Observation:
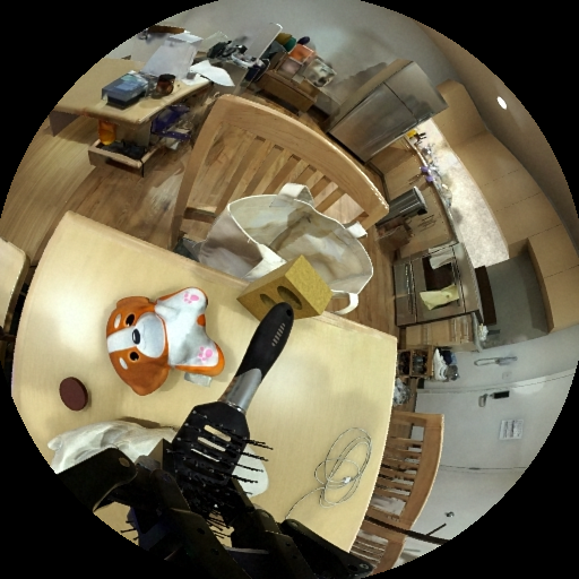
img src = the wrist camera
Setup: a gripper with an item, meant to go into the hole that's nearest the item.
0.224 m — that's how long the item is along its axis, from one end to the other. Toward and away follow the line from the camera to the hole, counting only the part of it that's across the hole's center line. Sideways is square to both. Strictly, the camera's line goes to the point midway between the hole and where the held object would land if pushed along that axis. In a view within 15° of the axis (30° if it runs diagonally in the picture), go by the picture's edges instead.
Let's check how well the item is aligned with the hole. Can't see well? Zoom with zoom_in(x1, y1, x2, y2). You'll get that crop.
zoom_in(170, 250, 310, 390)
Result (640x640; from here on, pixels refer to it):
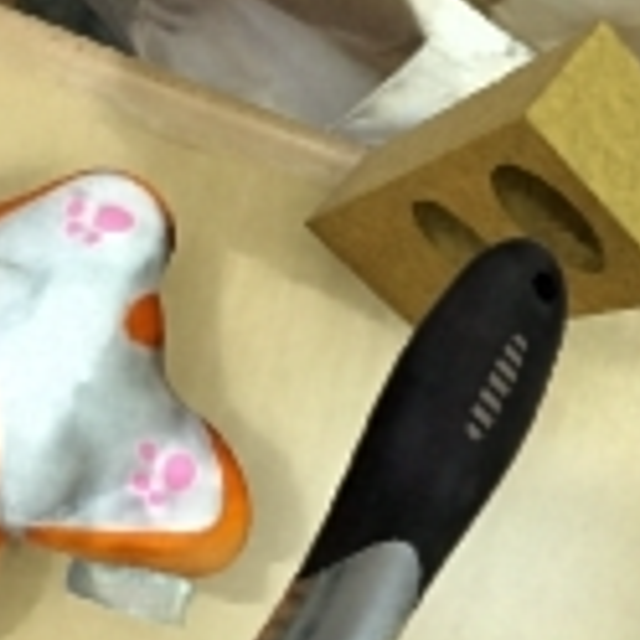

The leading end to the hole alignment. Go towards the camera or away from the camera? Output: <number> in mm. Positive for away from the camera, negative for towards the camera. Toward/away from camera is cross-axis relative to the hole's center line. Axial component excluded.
3

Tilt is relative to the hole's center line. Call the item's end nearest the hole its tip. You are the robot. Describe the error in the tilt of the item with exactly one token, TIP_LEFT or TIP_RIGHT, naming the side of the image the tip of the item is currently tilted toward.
TIP_LEFT

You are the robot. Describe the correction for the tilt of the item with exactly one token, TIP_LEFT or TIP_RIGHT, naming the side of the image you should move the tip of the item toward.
TIP_RIGHT

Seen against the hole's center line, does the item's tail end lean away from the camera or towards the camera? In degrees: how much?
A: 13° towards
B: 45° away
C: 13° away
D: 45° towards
A

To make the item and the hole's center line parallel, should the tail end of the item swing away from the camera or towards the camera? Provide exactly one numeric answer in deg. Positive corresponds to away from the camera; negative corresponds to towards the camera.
13
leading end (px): [544, 250]
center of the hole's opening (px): [548, 221]
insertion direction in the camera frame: [0.50, -0.67, 0.55]
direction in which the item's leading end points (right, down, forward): [0.34, -0.60, 0.72]
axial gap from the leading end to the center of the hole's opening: 8 mm
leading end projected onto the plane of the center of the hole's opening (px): [563, 223]
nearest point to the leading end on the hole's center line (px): [528, 248]
